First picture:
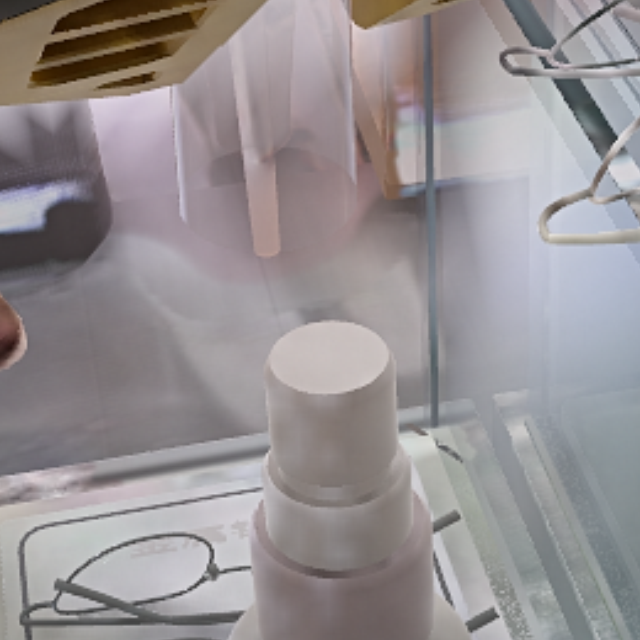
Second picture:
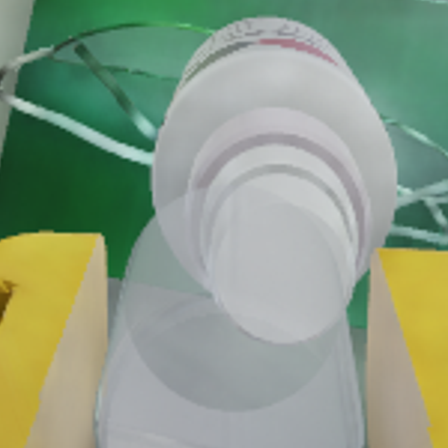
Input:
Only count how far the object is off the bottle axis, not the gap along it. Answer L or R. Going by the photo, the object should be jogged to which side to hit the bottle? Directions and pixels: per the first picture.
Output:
R

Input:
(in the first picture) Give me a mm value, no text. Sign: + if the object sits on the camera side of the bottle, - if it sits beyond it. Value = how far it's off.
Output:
-1

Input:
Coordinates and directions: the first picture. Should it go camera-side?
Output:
Yes.

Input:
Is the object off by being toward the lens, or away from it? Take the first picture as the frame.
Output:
Away from the lens, 1 mm.

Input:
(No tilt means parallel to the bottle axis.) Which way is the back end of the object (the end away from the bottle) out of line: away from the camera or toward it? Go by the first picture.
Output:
Toward it
